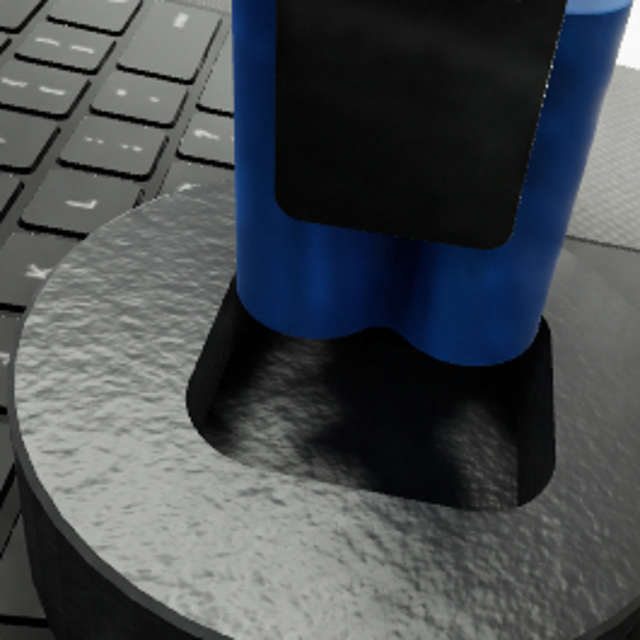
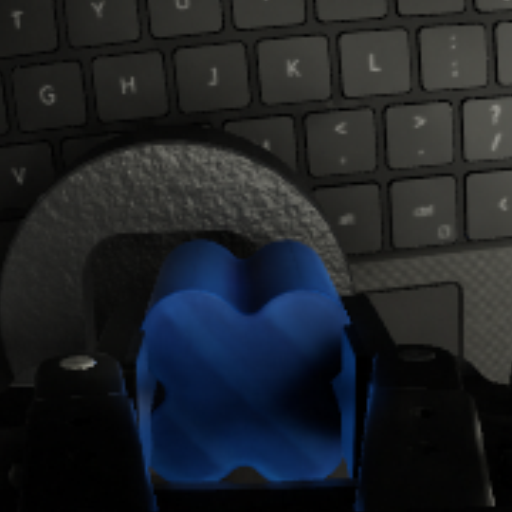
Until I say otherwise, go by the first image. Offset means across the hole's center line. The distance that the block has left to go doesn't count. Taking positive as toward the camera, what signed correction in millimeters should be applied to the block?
+14 mm
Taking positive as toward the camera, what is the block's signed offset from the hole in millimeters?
-14 mm
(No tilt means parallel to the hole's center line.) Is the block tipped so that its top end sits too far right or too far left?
left
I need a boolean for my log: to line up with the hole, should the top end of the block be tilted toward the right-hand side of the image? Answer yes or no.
yes
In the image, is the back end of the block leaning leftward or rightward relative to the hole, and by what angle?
Leftward, 5°
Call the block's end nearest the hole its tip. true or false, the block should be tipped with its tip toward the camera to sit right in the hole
true
